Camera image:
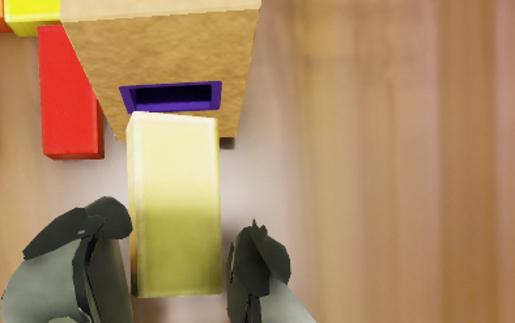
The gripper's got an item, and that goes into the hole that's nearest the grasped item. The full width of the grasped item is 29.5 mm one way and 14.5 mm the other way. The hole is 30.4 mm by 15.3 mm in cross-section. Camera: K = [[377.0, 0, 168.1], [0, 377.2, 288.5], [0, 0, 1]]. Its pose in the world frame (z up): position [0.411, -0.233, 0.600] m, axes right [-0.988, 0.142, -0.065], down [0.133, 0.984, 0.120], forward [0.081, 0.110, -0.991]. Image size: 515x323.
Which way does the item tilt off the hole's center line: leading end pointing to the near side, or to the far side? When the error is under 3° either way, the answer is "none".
Near side
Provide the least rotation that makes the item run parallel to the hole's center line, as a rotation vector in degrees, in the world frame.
[6, -1, -1]
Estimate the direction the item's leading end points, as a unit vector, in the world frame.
[-0.11, -0.99, -0.09]
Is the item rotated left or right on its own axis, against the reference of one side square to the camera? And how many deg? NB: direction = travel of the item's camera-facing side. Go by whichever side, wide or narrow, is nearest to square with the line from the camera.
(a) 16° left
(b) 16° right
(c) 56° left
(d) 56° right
b
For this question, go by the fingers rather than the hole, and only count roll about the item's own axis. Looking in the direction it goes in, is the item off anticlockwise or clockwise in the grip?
clockwise
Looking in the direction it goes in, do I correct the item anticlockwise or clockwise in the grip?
anticlockwise
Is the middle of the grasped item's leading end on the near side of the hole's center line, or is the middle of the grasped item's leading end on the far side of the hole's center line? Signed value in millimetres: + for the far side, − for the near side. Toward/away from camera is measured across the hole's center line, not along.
-12.4
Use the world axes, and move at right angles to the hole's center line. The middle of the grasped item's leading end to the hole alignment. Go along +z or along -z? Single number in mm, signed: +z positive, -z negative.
-12.1
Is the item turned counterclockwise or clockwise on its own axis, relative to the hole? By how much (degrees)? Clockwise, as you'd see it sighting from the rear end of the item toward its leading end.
Clockwise, 20°
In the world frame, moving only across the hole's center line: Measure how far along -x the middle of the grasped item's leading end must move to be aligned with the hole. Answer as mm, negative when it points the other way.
-0.9
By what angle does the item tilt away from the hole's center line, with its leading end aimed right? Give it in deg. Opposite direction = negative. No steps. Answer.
-1
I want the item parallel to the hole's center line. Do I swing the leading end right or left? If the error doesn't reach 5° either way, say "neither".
neither
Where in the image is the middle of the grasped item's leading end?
(171, 122)
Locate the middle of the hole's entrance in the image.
(171, 98)
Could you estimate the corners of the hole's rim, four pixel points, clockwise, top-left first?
(128, 88), (212, 84), (211, 107), (135, 111)
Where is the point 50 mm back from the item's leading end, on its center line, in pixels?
(175, 267)
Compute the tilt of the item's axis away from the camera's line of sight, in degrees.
68°
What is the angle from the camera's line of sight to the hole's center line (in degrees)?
59°
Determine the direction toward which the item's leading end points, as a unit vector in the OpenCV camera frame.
[-0.03, -1.00, -0.03]
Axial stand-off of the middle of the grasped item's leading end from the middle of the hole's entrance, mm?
16.2 mm
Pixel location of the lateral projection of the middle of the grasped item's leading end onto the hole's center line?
(171, 139)
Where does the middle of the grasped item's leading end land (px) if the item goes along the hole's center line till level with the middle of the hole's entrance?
(171, 78)
